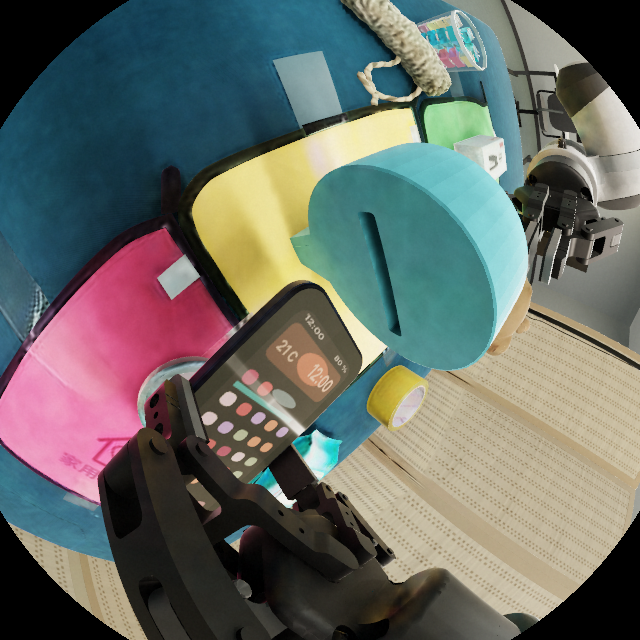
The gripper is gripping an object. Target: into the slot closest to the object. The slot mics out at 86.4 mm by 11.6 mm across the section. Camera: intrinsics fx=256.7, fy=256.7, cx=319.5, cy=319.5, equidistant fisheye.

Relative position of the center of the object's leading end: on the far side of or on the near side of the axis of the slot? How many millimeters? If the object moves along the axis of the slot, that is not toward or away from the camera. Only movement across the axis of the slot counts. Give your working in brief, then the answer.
Leading end at [342, 324], slot at [384, 282]
Gap along the axis ≈ 30.7 mm
Pushed straight in, it lands at [379, 293]
Its miss has a component of 10.3 px to the far side
Scale that way ≈ 0.87 px/mm
Offset = 10.3 / 0.87 = 11.8 mm
Final answer: far side, 11.8 mm
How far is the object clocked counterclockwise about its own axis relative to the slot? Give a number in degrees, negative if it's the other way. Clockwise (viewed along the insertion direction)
-1
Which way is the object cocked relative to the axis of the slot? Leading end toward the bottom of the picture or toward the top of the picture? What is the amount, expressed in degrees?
up, 6°
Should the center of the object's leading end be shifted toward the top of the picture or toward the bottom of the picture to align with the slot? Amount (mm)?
up, 2.8 mm
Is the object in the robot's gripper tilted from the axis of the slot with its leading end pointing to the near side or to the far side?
near side
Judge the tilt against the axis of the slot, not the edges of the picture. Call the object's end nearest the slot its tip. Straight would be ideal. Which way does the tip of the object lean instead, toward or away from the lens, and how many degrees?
Toward the lens, 4°
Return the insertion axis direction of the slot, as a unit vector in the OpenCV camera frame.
[0.75, -0.60, 0.27]
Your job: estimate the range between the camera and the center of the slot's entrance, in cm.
14.6 cm
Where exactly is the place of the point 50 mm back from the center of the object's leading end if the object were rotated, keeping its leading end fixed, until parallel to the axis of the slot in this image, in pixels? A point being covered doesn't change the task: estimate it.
[272, 382]
